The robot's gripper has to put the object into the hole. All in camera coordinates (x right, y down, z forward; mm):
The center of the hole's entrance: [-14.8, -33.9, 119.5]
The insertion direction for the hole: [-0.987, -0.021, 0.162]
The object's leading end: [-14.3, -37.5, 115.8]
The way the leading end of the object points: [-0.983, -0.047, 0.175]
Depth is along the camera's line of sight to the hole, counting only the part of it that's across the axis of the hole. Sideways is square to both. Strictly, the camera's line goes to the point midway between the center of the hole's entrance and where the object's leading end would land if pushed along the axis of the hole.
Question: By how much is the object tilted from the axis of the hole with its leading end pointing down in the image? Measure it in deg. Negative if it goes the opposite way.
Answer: -1
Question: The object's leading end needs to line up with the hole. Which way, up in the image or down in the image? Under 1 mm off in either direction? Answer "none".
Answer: down
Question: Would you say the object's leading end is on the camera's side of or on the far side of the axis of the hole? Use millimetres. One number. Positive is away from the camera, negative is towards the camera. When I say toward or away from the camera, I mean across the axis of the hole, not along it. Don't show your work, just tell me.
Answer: -2.4
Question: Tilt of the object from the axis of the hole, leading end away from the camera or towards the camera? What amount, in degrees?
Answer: away, 1°
